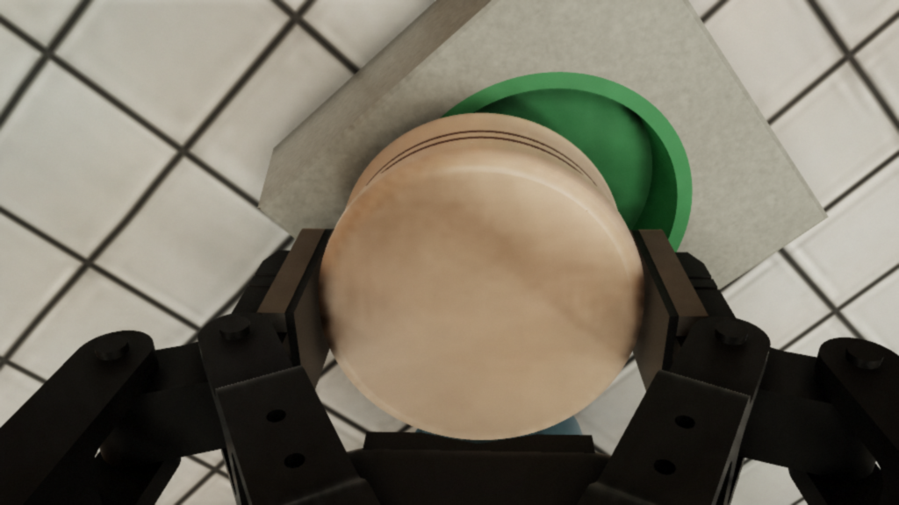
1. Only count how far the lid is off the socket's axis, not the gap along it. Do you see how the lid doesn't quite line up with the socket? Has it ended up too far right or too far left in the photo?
It's ended up too far left.

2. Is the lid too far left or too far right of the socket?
left

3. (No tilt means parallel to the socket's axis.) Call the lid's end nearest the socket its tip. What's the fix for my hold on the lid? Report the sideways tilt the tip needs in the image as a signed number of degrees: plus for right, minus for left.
-5°

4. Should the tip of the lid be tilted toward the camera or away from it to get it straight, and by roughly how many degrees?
Toward the camera, 9°
